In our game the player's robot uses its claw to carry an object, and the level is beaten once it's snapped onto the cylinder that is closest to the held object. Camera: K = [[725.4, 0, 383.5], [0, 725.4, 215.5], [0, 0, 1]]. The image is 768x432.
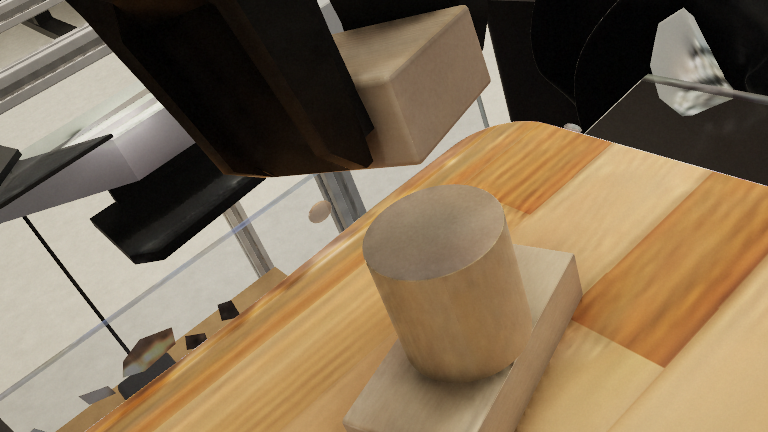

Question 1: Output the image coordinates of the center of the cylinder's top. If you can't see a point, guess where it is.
(431, 228)
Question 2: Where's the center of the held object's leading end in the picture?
(383, 130)
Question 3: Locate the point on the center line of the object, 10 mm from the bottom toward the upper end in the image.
(363, 77)
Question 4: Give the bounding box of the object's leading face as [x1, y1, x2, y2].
[269, 81, 493, 180]
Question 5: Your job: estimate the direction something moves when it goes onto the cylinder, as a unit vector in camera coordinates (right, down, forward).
[0.30, 0.76, 0.57]
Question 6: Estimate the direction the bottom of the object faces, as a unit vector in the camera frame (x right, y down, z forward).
[0.34, 0.83, 0.44]
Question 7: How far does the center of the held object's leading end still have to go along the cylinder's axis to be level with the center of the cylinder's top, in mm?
27 mm
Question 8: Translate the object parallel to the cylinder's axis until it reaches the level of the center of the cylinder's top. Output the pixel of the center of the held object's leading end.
(424, 244)
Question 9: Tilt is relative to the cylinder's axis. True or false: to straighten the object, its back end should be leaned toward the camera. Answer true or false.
true
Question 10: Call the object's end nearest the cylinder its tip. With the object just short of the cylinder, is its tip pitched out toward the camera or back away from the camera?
Out toward the camera
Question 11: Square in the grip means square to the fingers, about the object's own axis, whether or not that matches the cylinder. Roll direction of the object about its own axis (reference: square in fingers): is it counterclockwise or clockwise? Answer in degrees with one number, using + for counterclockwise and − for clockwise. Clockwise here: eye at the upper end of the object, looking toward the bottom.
0
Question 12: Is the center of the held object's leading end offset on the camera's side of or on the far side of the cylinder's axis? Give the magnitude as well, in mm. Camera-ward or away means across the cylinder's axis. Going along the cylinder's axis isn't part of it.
camera's side, 4 mm
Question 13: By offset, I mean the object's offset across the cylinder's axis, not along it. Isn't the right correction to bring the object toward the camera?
No
